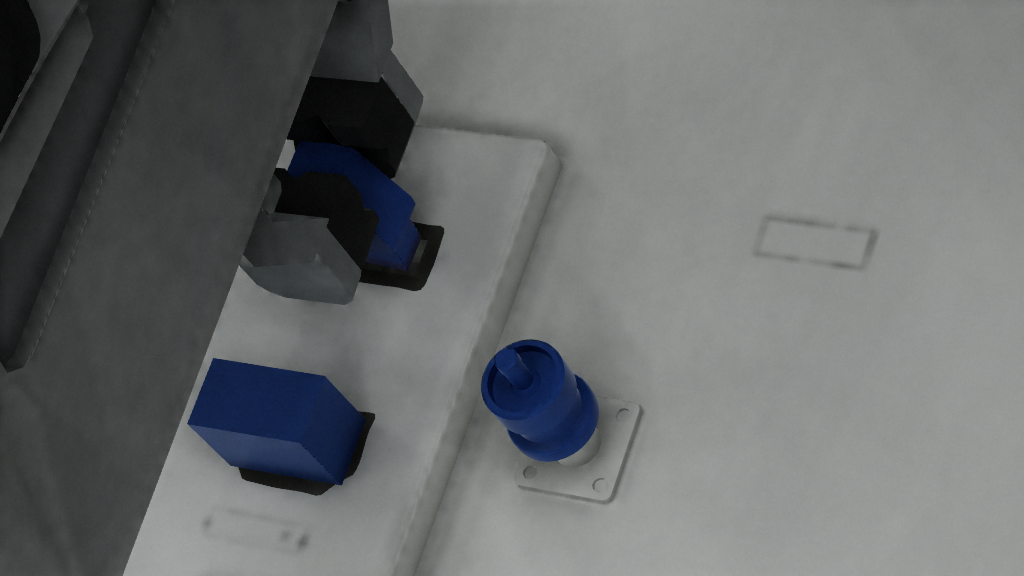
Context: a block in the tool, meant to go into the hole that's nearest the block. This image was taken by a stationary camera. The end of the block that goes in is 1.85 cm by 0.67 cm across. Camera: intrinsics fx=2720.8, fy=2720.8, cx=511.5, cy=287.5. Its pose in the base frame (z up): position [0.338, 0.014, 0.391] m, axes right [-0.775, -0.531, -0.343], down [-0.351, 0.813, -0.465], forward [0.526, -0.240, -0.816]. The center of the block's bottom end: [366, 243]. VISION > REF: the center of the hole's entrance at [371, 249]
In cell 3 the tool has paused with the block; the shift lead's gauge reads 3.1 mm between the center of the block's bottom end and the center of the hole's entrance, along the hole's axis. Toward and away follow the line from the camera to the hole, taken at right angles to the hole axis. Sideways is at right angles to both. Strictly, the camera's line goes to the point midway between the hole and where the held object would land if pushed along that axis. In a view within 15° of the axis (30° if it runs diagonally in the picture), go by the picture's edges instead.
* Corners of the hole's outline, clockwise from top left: [330, 223], [429, 237], [414, 276], [315, 261]
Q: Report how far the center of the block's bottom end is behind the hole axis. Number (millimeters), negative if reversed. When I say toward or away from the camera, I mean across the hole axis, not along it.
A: -1
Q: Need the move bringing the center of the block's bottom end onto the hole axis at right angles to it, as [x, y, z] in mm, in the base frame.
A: [0.5, -0.3, 0.0]
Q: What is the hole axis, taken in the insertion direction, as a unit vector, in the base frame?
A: [0.00, 0.00, -1.00]
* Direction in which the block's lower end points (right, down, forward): [0.25, 0.45, 0.86]
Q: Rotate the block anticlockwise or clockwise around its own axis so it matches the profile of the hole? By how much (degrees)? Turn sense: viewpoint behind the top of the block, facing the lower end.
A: Anticlockwise, 1°
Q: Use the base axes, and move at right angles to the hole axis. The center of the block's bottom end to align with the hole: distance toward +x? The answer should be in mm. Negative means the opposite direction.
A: 0
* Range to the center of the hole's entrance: 46.1 cm
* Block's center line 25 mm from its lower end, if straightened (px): [305, 169]
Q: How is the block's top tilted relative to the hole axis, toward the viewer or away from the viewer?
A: Toward
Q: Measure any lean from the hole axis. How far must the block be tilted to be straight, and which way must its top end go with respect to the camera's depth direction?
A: 5 degrees, top end away from the camera
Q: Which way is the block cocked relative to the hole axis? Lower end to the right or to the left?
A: Left
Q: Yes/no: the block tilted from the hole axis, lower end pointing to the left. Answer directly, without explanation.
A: Yes
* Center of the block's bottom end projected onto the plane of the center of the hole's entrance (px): [373, 252]
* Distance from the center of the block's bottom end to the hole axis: 1 mm
